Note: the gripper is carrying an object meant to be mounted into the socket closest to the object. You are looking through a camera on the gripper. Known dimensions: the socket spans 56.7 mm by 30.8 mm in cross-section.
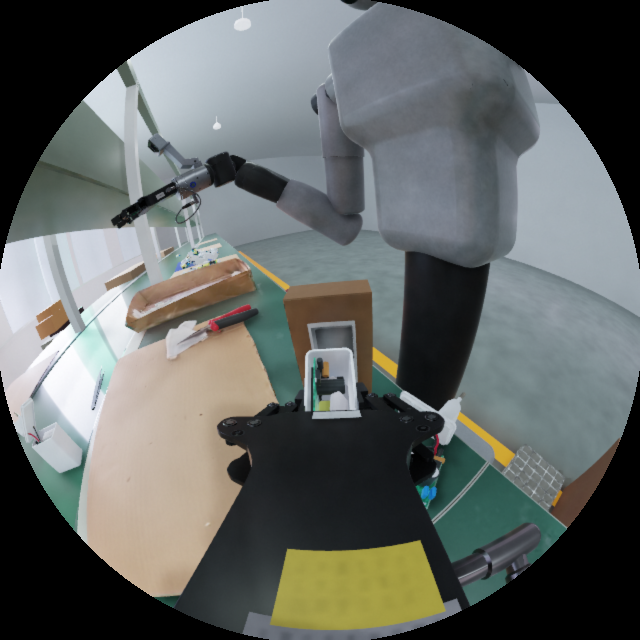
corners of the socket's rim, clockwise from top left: [310, 327], [352, 324], [355, 380], [320, 382]
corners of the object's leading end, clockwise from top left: [307, 349], [349, 347], [348, 382], [316, 384]
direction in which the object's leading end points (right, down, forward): [-0.01, -0.76, 0.65]
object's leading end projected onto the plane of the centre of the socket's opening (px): [331, 356]
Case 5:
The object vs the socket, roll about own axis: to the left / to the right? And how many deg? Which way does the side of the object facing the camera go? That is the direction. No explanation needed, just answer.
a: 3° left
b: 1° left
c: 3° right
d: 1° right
c
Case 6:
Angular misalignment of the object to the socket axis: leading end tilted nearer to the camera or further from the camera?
nearer
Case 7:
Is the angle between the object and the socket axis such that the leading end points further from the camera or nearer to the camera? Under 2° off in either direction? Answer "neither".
nearer
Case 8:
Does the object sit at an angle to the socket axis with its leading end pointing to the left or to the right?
left
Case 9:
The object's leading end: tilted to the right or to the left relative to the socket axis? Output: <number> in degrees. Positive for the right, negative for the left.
-5
